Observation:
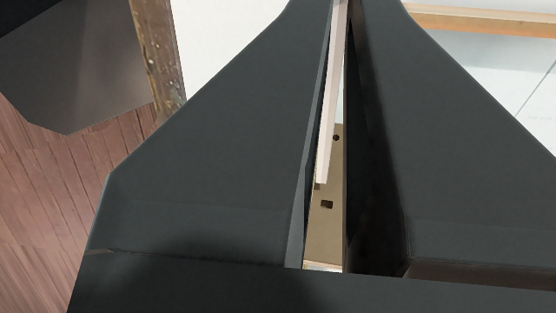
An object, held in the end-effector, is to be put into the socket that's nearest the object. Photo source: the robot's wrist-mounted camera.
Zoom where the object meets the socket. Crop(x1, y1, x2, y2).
crop(290, 140, 390, 240)
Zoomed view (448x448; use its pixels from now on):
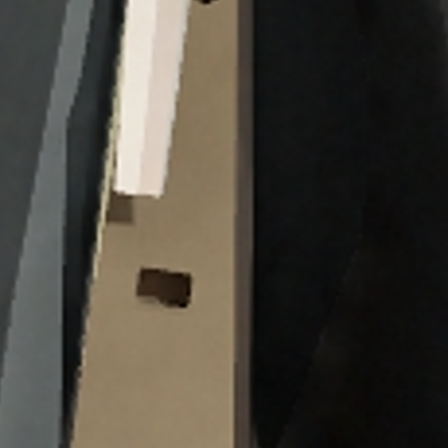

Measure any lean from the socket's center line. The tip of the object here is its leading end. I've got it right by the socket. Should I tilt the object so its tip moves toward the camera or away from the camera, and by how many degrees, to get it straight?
Tip away from the camera, 3°

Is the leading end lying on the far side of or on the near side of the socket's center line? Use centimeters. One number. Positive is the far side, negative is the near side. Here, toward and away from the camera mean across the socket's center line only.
0.7

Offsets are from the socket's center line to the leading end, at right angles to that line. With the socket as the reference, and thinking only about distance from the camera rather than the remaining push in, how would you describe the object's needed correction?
Closer to the camera
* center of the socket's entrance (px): [163, 287]
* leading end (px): [140, 181]
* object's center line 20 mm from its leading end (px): [147, 110]
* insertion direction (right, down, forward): [0.05, 0.36, 0.93]
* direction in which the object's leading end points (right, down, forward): [0.05, 0.41, 0.91]
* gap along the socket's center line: 1.4 cm
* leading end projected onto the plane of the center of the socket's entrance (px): [134, 220]
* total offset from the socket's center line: 0.9 cm
